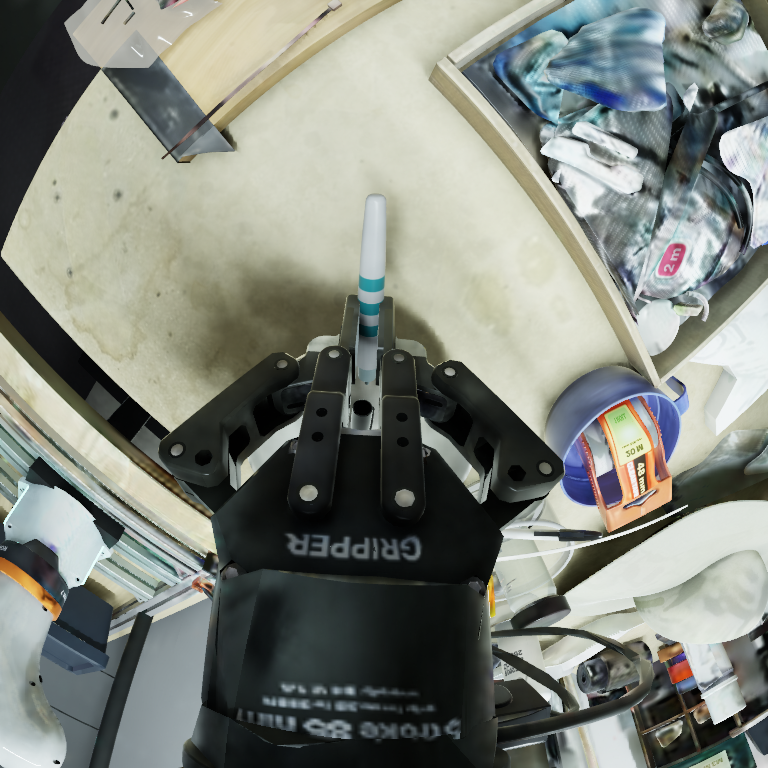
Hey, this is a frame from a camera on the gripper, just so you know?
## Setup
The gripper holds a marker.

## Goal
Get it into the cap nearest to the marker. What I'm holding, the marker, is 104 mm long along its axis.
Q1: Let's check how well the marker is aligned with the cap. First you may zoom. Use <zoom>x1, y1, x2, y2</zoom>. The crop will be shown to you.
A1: <zoom>310, 320, 450, 460</zoom>
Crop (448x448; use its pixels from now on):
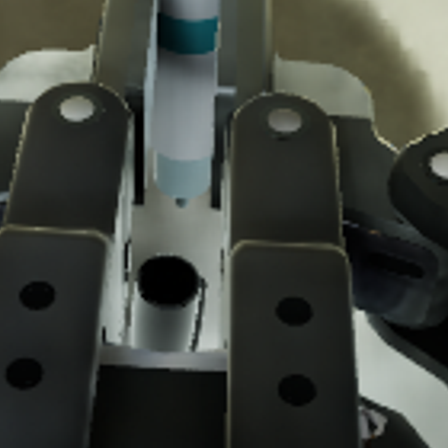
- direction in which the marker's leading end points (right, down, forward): [-0.06, 0.68, 0.73]
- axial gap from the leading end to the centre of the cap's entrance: 30.2 mm
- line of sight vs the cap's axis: 30°
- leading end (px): [181, 205]

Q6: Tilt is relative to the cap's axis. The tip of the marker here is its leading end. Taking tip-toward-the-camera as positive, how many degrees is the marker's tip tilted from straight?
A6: 9 degrees
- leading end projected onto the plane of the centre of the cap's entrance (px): [170, 294]

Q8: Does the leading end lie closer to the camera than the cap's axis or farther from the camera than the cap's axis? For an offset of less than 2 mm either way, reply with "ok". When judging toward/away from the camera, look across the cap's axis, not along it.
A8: closer

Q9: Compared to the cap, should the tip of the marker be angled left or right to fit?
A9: Left.
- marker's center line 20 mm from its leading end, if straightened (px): [191, 134]
